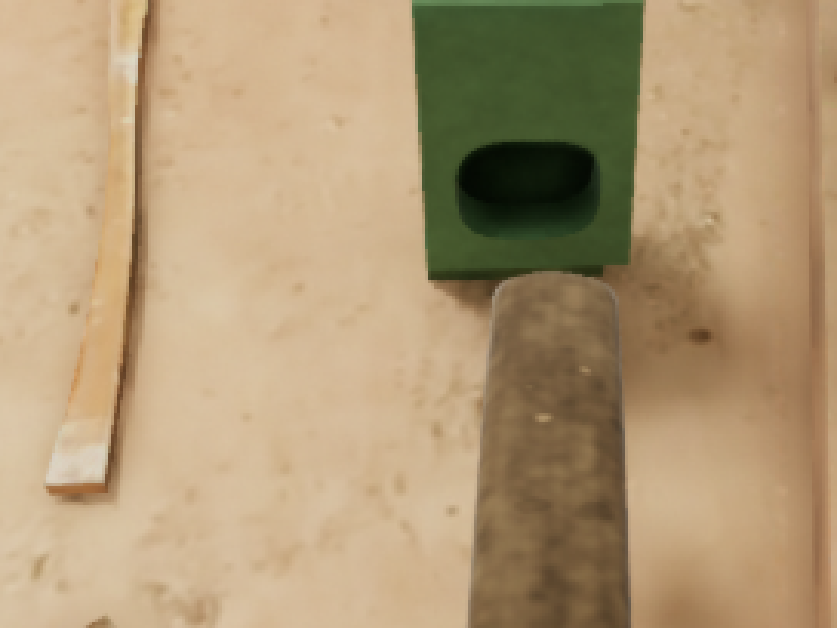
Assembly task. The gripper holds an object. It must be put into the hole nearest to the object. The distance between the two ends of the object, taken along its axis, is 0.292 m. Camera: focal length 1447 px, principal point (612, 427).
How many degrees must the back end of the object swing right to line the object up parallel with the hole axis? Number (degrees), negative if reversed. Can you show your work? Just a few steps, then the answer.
Leading end at (555, 301)
50 mm back along its center line: (552, 486)
If it were straight, that would be at (580, 478)
The difference has a component of 29.2 px left
At about 5.93 px/mm, that's 29.2 / 5.93 = 4.9 mm
Its back end leans asin(4.9 / 50) = 6° that way, so its leading end points right
=> 6
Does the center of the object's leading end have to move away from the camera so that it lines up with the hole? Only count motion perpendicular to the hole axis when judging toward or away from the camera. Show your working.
Leading end at (555, 301), hole at (528, 191)
Gap along the axis ≈ 34.1 mm
Pushed straight in, it lands at (541, 204)
Its miss has a component of 15.2 px away from the camera
Scale that way ≈ 4.05 px/mm
Offset = 15.2 / 4.05 = 3.8 mm
=> No
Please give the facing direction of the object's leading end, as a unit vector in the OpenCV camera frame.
[-0.02, -0.69, 0.72]
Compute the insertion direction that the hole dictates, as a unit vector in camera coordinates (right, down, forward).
[-0.11, -0.66, 0.74]
